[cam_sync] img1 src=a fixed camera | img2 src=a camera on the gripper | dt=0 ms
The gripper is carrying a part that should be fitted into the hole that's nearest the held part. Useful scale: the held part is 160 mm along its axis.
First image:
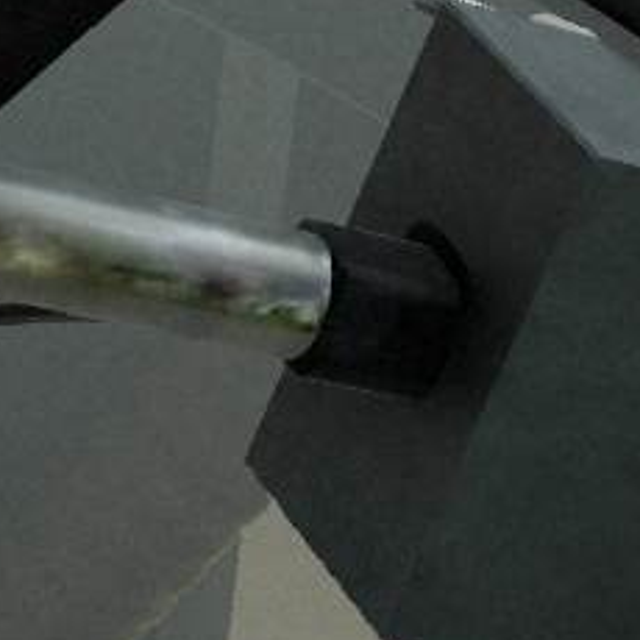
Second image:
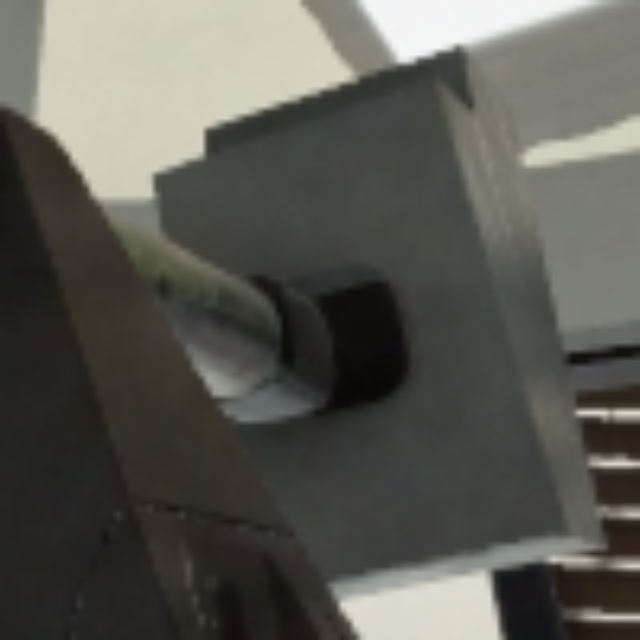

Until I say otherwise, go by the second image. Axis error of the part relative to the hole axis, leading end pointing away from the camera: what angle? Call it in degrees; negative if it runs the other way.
-1
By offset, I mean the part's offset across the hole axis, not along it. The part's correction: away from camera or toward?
Toward the camera.
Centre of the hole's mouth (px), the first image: [416, 314]
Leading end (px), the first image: [425, 324]
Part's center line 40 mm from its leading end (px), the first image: [69, 245]
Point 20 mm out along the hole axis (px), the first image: [244, 272]
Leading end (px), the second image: [277, 361]
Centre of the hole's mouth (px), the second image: [330, 339]
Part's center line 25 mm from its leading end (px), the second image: [186, 320]
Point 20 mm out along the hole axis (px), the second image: [264, 308]
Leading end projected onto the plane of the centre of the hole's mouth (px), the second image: [285, 364]
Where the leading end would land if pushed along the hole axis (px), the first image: [445, 329]
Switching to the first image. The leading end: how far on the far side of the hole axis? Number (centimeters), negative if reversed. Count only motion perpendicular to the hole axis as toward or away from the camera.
-0.63
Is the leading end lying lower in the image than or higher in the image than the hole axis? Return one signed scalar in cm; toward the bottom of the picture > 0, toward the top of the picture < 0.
0.07
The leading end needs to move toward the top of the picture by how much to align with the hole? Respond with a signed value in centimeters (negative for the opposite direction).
0.07
